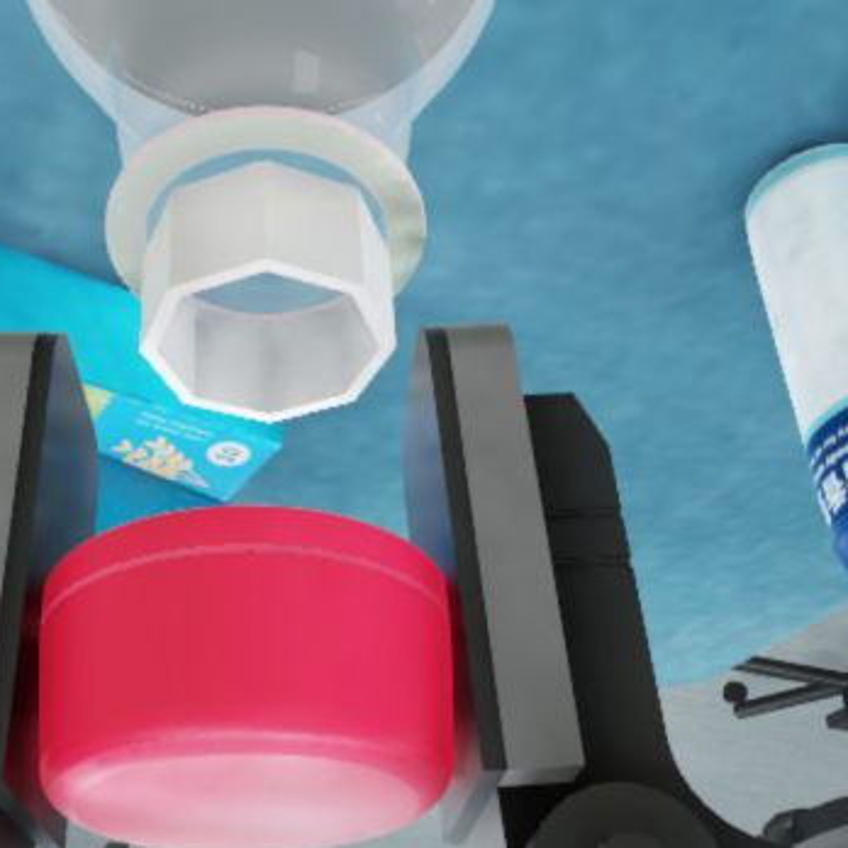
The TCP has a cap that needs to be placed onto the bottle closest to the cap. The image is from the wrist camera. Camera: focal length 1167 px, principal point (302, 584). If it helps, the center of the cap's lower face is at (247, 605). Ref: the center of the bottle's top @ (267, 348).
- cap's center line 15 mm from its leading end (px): (248, 795)
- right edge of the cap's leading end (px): (445, 603)
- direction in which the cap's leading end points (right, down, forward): [-0.03, -0.89, 0.45]
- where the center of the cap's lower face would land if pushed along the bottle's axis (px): (245, 265)
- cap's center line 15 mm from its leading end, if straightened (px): (248, 796)
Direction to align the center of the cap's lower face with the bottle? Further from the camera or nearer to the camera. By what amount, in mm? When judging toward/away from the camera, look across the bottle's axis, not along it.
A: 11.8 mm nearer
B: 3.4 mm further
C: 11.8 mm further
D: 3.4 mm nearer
C
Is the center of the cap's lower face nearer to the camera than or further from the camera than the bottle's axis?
nearer
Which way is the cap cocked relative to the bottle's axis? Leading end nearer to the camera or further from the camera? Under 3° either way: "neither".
neither
